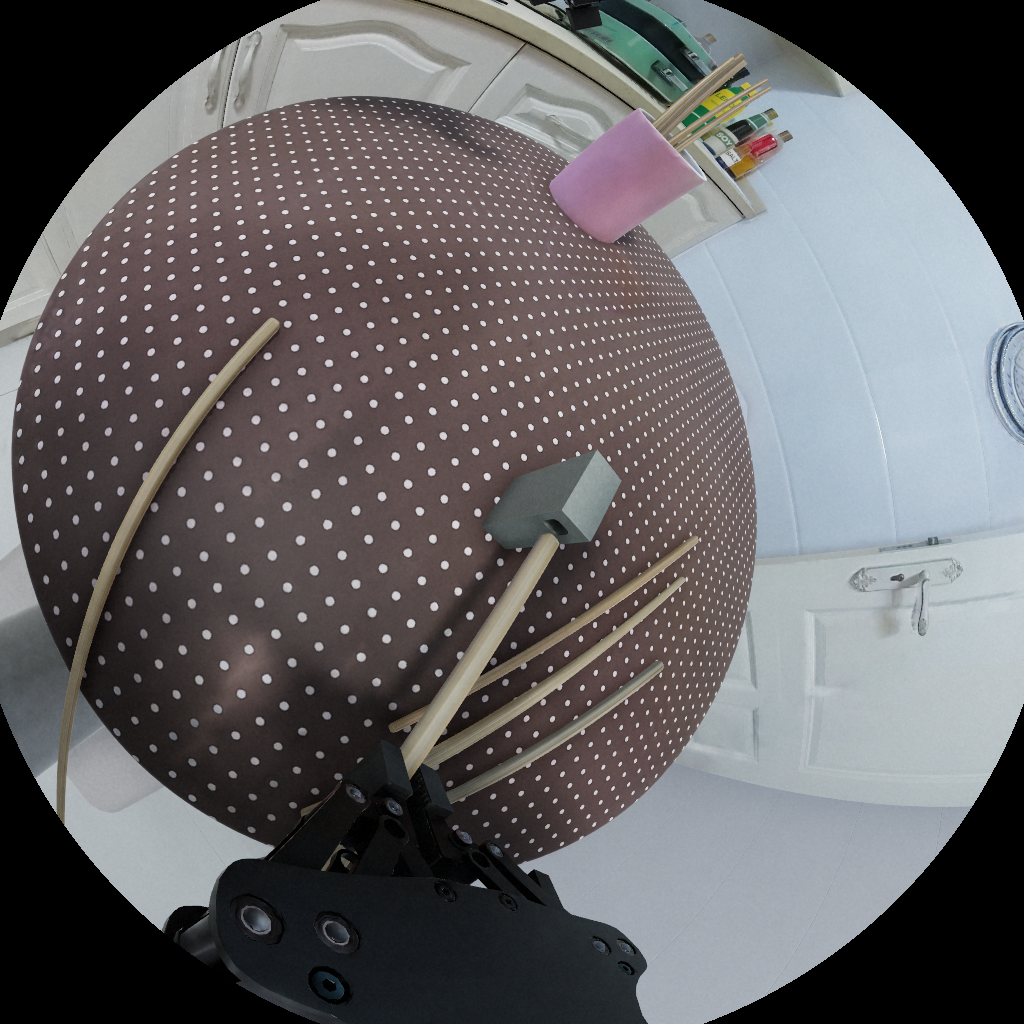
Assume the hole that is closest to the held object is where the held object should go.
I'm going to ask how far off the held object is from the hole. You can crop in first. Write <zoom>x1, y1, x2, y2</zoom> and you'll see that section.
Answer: <zoom>490, 500, 610, 620</zoom>
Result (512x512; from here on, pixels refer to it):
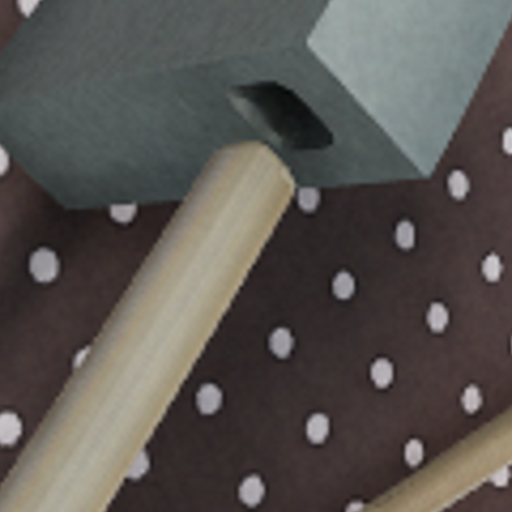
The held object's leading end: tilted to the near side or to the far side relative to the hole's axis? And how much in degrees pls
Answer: 7 degrees to the far side
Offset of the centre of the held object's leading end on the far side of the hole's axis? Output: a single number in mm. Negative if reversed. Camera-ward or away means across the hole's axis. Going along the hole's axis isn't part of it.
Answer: 3
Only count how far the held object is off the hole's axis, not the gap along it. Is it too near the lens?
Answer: No
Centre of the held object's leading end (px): (261, 160)
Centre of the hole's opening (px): (280, 117)
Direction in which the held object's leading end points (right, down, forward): [0.49, -0.67, 0.56]
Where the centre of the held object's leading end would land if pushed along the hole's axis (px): (276, 135)
